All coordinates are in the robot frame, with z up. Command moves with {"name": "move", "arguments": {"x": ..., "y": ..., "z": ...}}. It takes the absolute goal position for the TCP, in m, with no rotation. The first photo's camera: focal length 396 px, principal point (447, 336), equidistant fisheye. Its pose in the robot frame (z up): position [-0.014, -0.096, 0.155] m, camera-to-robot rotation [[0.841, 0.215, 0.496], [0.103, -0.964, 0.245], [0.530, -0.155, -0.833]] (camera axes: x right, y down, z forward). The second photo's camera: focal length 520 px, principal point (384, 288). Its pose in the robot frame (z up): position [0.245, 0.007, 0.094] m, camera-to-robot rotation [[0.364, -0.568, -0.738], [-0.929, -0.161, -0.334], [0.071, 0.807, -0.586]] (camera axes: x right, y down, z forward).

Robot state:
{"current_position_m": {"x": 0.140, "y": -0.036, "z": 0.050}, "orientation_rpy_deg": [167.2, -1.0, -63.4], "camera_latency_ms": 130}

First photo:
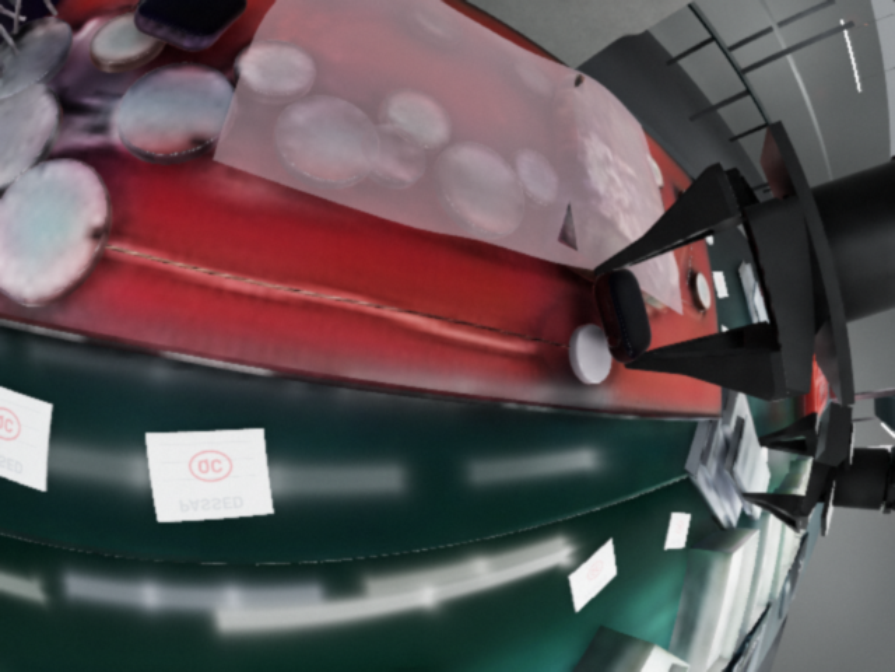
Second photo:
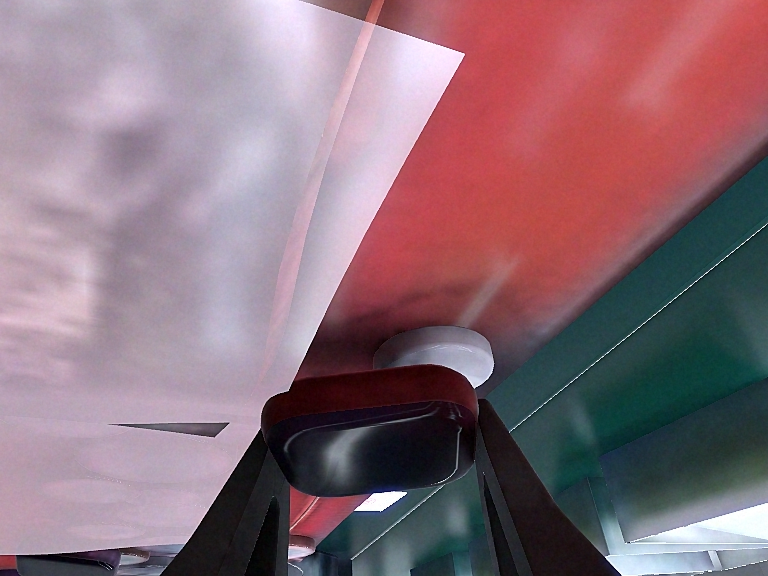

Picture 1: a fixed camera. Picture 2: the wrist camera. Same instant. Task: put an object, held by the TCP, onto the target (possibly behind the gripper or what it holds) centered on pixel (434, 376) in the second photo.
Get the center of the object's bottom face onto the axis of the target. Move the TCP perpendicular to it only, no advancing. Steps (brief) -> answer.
Now at {"x": 0.140, "y": -0.036, "z": 0.050}
Move by {"x": -0.001, "y": -0.017, "z": 0.000}
x: 0.140 - 0.001 = 0.139
y: -0.036 - 0.017 = -0.053
z: 0.050 + 0.000 = 0.050
Answer: {"name": "move", "arguments": {"x": 0.139, "y": -0.053, "z": 0.050}}
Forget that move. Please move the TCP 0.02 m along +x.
{"name": "move", "arguments": {"x": 0.160, "y": -0.036, "z": 0.050}}
